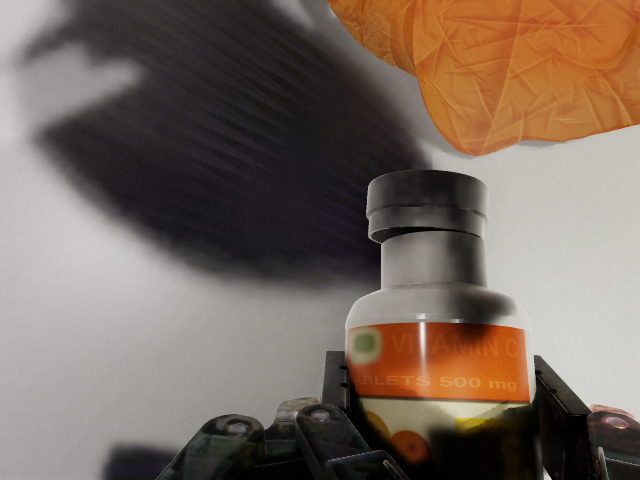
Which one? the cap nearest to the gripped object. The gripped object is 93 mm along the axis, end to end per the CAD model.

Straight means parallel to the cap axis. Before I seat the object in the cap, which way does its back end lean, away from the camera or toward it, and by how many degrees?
Toward the camera, by 5 degrees.
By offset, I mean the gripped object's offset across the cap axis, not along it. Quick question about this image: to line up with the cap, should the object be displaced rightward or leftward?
It should be displaced leftward.
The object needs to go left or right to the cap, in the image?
Left
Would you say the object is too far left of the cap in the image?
No
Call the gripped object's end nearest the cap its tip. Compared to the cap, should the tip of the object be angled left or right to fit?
Right.
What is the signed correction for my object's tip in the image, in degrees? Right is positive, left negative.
4°
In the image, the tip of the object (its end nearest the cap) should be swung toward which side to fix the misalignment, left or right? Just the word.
right
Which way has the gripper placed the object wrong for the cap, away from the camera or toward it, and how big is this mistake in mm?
Toward the camera, 2.8 mm.
